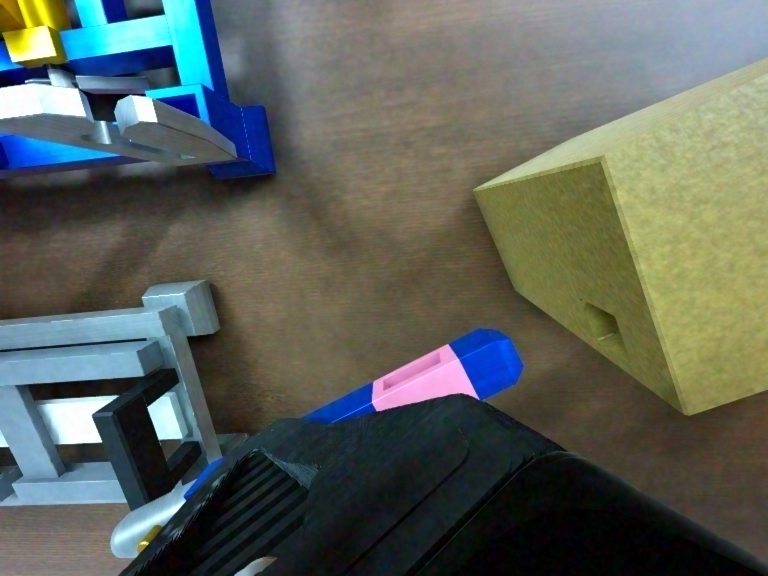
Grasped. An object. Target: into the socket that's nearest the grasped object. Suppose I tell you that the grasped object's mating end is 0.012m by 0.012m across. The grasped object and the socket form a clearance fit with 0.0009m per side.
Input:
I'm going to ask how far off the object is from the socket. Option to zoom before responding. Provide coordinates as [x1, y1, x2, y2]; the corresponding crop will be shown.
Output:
[290, 160, 670, 540]
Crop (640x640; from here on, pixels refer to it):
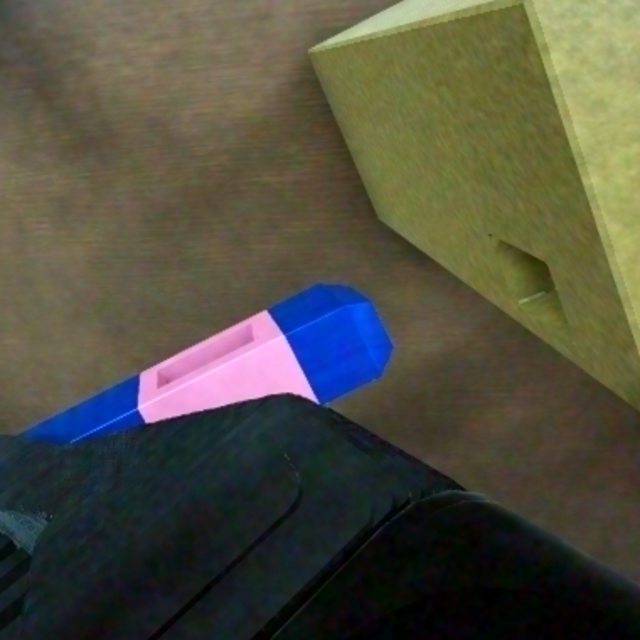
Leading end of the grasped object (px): (371,315)
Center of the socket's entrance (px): (529,285)
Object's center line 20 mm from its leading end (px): (253,373)
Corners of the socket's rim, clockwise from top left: (488,232), (546,263), (576,346), (515,304)
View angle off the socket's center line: 70°
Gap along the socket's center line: 23 mm
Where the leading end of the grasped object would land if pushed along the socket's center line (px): (523,252)
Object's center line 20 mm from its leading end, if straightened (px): (250,365)

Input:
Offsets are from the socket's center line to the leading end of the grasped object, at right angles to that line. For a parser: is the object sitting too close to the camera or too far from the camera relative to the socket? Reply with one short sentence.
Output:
It is too close to the camera.

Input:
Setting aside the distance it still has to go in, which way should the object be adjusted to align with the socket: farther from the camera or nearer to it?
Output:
Farther

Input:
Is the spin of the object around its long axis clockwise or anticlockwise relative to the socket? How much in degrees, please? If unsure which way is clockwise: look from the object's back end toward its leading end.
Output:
6° anticlockwise

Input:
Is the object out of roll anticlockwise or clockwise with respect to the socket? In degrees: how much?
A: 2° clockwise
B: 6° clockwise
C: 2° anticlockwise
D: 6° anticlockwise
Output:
D

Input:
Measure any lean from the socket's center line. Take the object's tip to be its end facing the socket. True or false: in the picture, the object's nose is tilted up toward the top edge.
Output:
True

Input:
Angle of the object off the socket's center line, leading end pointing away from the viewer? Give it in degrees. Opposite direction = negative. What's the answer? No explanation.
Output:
6

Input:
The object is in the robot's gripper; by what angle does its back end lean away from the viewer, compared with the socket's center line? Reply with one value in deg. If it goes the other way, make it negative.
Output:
-6
